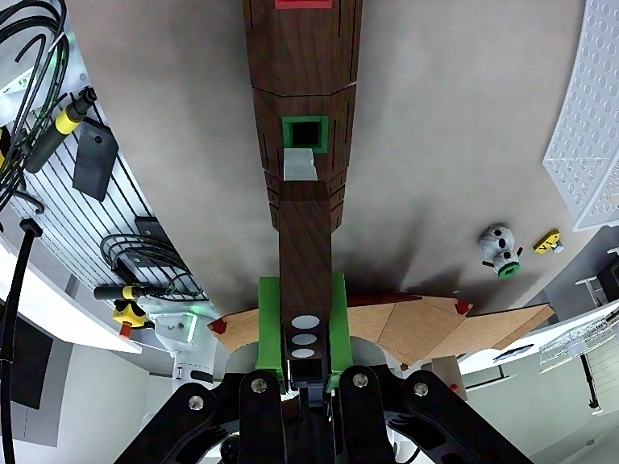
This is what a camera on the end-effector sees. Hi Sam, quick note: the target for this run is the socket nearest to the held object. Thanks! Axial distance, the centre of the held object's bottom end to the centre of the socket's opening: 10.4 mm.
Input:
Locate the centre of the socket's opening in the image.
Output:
(305, 135)

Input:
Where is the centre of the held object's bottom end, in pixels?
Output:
(297, 156)

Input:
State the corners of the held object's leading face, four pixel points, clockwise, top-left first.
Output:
(286, 146), (308, 146), (307, 166), (285, 166)

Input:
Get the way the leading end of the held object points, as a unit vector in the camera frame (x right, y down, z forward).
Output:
[-0.08, -0.68, 0.73]

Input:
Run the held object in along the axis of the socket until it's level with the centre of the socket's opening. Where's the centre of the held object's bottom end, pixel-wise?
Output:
(296, 144)

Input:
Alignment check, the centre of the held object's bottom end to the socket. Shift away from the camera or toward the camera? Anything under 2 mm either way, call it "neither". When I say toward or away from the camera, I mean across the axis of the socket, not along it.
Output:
toward

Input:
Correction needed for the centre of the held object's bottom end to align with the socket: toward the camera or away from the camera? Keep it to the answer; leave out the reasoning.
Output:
toward

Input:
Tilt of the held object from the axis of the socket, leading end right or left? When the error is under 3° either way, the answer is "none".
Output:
none

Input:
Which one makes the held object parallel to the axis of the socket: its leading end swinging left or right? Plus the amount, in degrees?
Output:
right, 2°

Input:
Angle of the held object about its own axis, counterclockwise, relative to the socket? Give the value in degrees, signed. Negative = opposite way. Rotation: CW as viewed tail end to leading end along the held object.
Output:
-4

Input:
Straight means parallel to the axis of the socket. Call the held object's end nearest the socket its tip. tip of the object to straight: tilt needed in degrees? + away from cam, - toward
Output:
-8°

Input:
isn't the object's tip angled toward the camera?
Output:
no

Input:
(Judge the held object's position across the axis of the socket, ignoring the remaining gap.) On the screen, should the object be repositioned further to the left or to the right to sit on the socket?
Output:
It should be repositioned further to the right.

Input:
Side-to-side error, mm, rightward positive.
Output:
-4.3 mm
